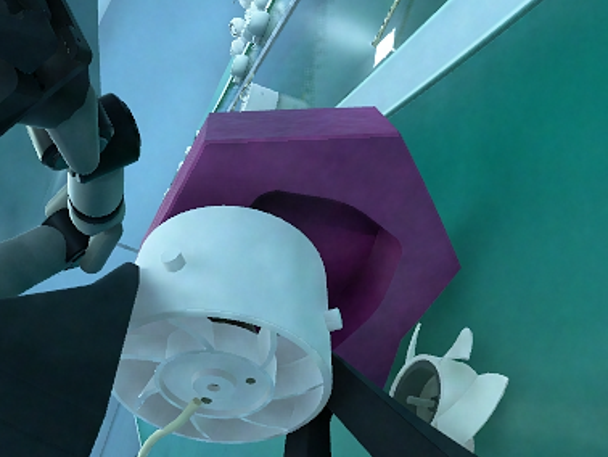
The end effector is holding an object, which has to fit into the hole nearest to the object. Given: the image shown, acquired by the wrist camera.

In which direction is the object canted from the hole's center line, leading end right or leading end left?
right

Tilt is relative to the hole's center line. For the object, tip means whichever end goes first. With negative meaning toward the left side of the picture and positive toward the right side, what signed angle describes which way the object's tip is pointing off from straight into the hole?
+5°

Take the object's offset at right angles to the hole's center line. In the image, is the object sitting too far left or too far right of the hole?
Left

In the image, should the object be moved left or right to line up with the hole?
Right

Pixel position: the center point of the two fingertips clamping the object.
(222, 329)

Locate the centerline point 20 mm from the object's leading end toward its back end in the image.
(220, 342)

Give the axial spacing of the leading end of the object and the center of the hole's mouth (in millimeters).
6.4 mm

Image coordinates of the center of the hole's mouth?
(301, 281)

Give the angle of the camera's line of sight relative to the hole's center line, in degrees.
36 deg

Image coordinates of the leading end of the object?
(229, 284)

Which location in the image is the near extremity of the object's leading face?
(216, 205)

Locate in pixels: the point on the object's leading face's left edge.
(138, 284)

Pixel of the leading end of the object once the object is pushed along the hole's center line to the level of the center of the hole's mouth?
(230, 271)

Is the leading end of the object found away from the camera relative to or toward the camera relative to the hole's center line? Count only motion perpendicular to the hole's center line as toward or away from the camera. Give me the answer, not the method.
toward

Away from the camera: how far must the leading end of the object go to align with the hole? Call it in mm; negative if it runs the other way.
5.9

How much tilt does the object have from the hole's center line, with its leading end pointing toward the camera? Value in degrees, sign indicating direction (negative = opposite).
7

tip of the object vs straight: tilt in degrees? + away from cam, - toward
-7°
